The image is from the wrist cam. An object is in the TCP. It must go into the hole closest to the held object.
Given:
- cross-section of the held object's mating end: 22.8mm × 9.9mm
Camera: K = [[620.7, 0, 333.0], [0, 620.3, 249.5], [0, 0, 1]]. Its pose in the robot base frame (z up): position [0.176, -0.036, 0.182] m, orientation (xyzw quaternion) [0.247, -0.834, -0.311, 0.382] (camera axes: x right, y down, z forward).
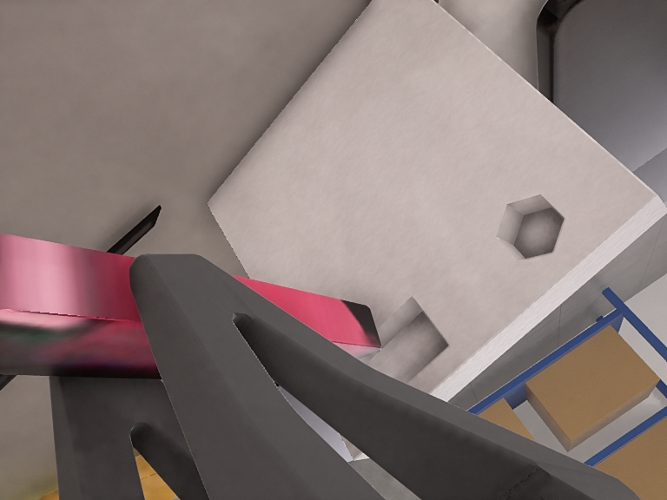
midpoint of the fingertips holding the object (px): (122,311)

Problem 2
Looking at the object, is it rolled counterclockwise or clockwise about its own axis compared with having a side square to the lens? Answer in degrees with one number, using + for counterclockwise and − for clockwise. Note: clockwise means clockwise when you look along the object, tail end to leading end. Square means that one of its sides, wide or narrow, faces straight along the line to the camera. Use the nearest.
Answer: 25.6
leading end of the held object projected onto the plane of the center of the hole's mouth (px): (381,349)

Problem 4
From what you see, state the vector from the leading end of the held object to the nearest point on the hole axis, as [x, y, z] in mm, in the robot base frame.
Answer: [0.0, -0.8, 3.0]

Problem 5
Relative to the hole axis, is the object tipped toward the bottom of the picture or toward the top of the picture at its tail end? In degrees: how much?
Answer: up, 0.3°
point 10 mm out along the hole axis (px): (367,355)

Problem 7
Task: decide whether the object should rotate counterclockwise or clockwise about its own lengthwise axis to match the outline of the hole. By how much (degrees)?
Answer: counterclockwise, 18.2°

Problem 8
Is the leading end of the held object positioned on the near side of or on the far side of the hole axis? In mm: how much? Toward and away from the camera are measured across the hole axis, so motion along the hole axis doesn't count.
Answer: far side, 2.6 mm

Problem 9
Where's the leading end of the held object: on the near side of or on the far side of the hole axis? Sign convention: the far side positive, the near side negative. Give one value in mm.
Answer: 2.6
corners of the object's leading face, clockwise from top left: (297,343), (372,306), (386,348), (307,383)
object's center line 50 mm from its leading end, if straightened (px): (161,329)
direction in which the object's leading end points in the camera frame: [0.58, 0.18, 0.79]

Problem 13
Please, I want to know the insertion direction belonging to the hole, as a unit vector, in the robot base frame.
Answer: [-1.00, 0.00, 0.00]
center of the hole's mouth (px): (390,357)

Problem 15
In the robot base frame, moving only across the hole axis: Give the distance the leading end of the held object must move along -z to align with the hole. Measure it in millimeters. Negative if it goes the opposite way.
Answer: -3.0
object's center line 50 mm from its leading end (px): (162,328)
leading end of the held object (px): (339,345)

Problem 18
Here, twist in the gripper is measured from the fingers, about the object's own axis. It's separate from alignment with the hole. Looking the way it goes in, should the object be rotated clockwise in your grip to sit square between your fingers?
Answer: No

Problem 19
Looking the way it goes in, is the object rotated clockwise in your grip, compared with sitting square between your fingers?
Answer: Yes
